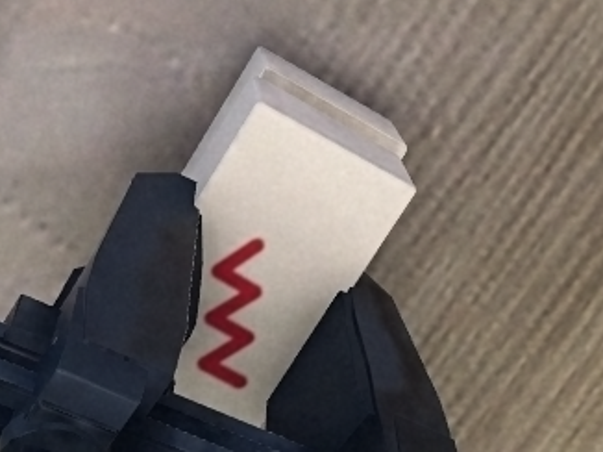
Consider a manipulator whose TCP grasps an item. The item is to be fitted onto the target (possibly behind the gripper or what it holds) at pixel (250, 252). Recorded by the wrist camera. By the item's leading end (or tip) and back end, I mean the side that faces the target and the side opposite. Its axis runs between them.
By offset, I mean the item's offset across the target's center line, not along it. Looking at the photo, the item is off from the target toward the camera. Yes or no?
Yes

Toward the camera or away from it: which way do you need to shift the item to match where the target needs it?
Away

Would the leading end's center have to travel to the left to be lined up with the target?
no

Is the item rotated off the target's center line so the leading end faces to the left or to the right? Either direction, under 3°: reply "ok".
ok
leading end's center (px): (236, 259)
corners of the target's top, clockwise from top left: (264, 64), (414, 146), (237, 422), (86, 358)
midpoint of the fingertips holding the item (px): (240, 272)
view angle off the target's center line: 25.5°
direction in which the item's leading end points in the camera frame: [-0.17, -0.30, 0.94]
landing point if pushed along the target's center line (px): (234, 249)
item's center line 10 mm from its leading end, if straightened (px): (240, 286)
